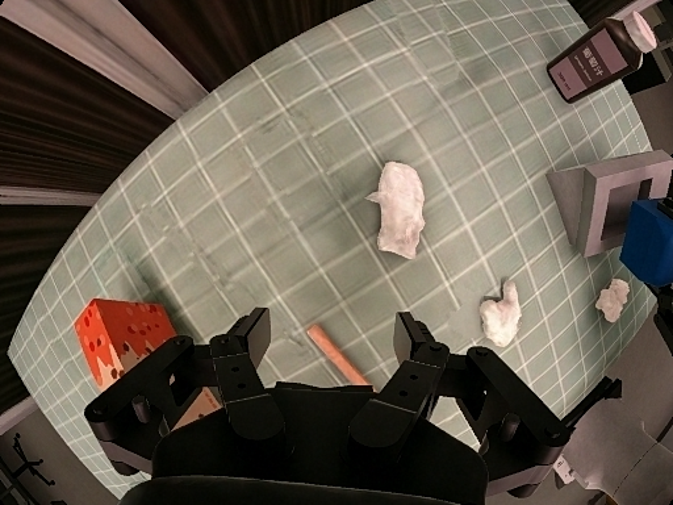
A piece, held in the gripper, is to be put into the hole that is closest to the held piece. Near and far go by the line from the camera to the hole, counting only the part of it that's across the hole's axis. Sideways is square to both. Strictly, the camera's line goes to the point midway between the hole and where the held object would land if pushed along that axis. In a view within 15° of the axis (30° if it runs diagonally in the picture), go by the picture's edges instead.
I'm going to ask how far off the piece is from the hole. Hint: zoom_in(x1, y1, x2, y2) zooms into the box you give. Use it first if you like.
zoom_in(523, 130, 673, 280)
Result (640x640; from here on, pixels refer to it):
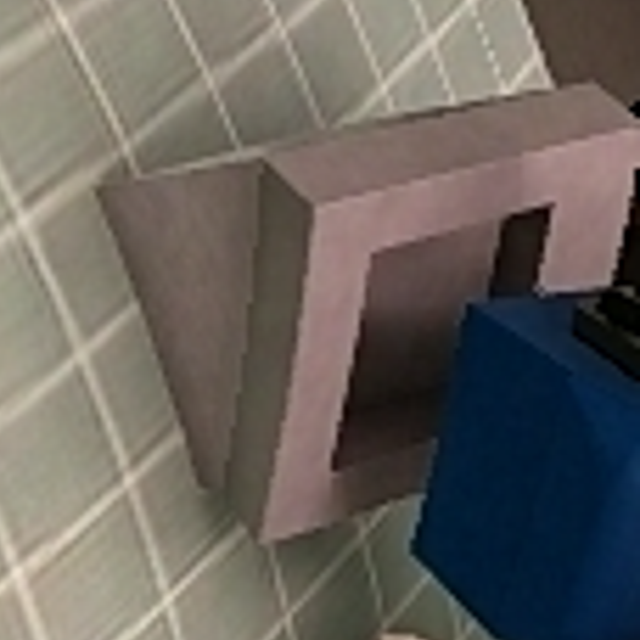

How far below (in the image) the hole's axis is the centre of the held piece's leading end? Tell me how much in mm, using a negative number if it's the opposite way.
-1.7

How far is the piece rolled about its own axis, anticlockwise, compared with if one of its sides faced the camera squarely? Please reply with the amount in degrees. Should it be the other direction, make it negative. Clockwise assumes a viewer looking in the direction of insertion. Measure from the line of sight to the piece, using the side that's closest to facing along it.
+27

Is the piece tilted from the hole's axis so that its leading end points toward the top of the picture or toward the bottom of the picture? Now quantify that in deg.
Down, 11 degrees

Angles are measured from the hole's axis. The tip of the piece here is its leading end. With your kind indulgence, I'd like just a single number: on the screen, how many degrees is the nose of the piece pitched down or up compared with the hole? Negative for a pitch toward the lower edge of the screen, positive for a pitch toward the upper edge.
-11°

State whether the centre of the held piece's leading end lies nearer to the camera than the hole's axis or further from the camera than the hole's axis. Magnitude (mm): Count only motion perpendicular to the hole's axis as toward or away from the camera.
Hard to tell from this view: somewhere between 6.0 mm nearer and 6.0 mm further. I'd look again from closer, or from another side.

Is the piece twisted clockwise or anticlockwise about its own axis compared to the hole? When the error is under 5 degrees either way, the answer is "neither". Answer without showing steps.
Clockwise

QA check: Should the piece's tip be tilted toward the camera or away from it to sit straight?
The tip should be tilted 5° toward the camera.
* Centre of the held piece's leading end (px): (518, 420)
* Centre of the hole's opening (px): (445, 341)
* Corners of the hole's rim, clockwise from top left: (370, 252), (554, 202), (501, 415), (327, 473)
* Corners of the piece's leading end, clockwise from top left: (465, 302), (613, 286), (557, 518), (408, 554)
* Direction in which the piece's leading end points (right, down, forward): [0.13, -0.51, 0.85]
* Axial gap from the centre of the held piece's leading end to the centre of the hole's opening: 30.8 mm
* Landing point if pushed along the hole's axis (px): (452, 340)
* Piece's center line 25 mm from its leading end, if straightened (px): (574, 492)
